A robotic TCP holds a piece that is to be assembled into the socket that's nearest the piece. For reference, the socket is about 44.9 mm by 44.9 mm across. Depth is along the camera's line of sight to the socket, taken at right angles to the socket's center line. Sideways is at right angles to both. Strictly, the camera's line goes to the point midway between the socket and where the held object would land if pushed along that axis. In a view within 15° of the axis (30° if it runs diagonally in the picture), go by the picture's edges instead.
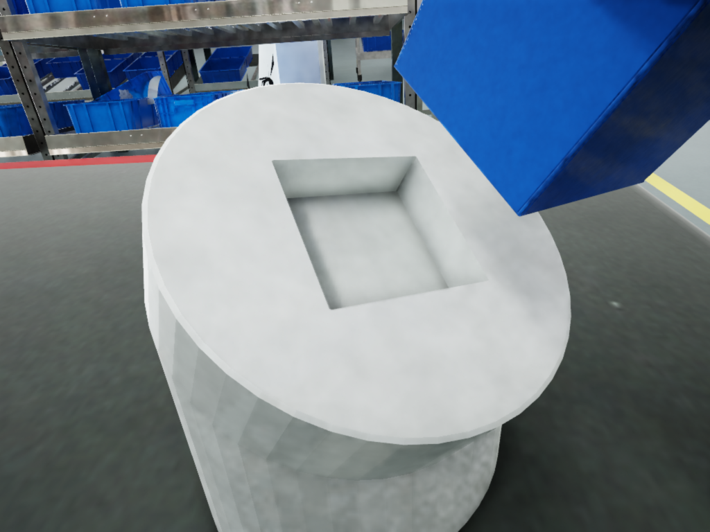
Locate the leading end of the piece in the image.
(521, 126)
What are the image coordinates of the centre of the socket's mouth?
(380, 220)
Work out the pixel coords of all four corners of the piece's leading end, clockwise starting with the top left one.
(392, 66), (523, 63), (643, 183), (518, 217)
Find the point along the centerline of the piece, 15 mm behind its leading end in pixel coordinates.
(564, 65)
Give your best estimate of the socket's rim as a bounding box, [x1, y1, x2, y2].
[271, 156, 489, 310]
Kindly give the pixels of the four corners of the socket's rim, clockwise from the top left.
(271, 160), (416, 156), (489, 280), (329, 310)
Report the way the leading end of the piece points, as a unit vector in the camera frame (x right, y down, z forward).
[-0.32, 0.58, 0.75]
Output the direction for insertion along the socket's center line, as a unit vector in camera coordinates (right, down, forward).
[-0.31, 0.57, 0.76]
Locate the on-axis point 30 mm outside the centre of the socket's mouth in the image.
(430, 127)
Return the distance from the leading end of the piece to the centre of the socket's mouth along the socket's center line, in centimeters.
3.3
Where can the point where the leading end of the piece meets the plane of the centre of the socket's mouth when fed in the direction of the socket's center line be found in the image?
(452, 221)
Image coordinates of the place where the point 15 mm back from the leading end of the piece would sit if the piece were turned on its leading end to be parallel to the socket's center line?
(564, 66)
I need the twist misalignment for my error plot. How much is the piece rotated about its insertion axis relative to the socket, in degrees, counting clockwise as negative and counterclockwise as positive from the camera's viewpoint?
8°
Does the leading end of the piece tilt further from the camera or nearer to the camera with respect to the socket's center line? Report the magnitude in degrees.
1° nearer
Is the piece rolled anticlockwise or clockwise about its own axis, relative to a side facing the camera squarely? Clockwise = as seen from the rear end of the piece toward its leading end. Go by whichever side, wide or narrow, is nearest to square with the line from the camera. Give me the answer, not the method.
clockwise
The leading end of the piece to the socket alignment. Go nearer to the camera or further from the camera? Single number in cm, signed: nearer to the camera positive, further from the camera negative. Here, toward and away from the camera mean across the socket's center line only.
1.5
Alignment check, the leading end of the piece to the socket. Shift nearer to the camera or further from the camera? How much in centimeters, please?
1.5 cm nearer
